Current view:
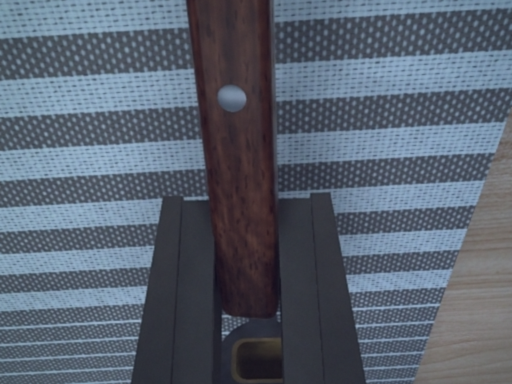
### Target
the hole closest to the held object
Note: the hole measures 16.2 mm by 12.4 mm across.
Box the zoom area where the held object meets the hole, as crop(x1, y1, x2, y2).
crop(100, 94, 390, 384)
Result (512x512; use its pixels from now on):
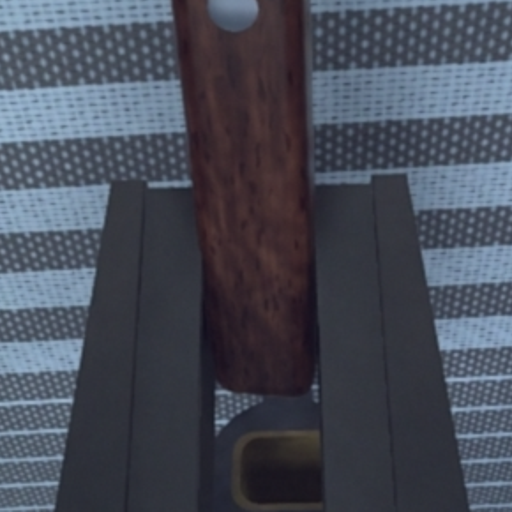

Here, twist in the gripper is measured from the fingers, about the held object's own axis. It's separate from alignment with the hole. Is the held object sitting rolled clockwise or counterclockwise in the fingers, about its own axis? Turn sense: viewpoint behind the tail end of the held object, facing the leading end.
clockwise

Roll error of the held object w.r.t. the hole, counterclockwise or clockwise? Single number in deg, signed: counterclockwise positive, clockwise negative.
-7.5

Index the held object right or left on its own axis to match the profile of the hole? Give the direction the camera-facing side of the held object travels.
right

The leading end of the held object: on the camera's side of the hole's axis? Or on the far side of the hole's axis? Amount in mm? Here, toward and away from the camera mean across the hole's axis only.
0 mm

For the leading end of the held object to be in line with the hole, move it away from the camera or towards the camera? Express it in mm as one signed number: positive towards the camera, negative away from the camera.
0

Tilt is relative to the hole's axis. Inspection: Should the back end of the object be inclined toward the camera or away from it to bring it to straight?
The back end should be inclined 4.8° toward the camera.

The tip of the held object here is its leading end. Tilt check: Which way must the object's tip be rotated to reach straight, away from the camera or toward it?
The tip must be rotated 4.8° away from the camera.

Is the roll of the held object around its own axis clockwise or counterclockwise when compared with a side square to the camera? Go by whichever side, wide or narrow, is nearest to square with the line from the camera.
clockwise
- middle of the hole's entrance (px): (288, 469)
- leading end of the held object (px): (267, 377)
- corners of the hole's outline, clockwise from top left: (241, 437), (334, 435), (338, 502), (239, 504)
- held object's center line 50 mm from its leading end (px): (248, 89)
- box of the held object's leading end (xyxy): [220, 352, 314, 404]
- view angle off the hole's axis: 29.5°
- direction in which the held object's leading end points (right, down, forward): [0.04, 0.81, 0.59]
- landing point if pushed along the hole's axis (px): (275, 468)
